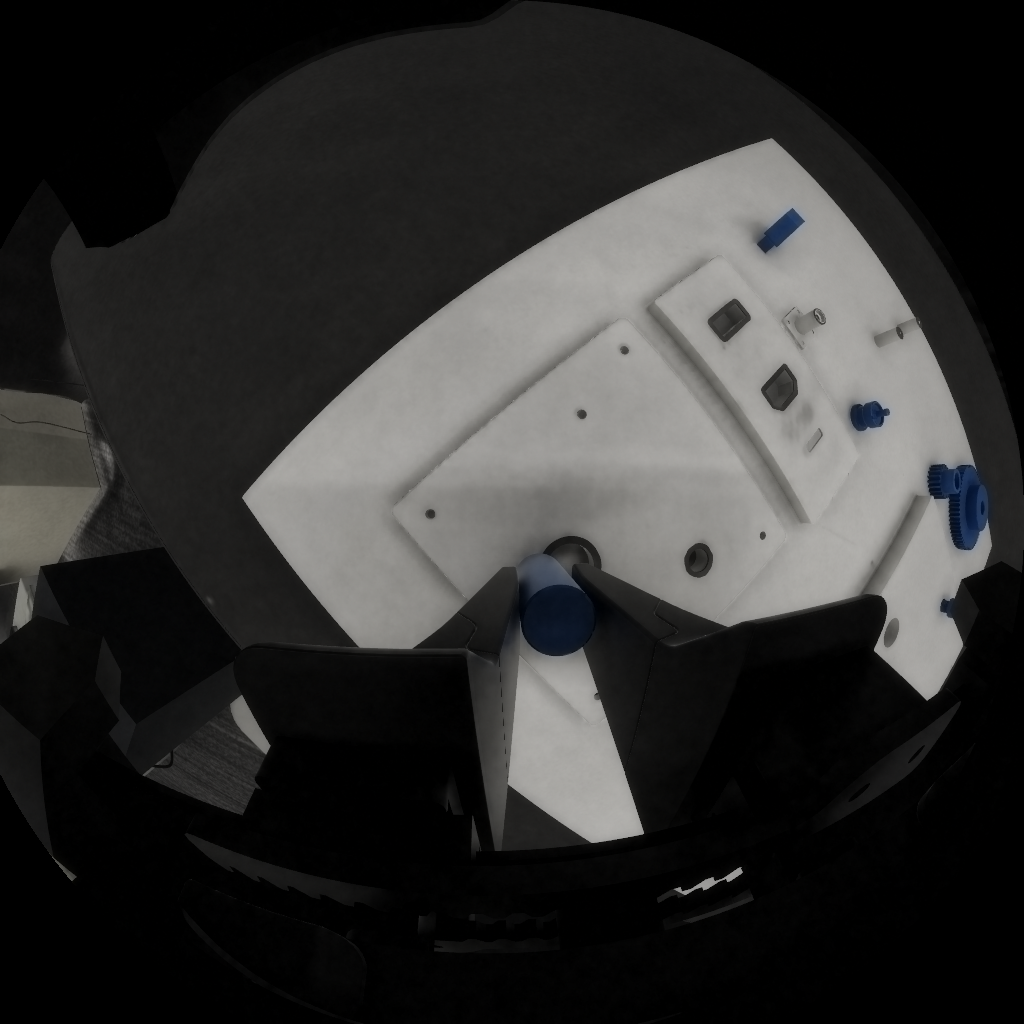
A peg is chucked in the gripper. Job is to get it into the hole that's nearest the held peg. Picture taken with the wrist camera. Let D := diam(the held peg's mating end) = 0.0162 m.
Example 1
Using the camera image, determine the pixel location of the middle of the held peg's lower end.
(538, 576)
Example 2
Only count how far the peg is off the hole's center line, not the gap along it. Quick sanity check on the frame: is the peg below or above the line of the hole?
Below
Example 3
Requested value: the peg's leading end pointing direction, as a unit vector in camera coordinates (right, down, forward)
[-0.03, -0.03, 1.00]
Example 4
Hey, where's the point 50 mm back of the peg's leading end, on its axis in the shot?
(562, 622)
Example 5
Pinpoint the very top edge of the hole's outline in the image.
(571, 543)
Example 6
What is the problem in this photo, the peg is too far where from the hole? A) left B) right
A
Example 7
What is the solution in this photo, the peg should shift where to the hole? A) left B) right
B
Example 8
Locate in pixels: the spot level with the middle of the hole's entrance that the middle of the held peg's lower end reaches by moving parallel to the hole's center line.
(538, 576)
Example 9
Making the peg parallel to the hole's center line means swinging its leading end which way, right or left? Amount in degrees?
Left, 1 deg
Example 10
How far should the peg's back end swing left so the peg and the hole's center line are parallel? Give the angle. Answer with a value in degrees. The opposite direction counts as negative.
-1
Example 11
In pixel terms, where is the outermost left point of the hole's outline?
(546, 568)
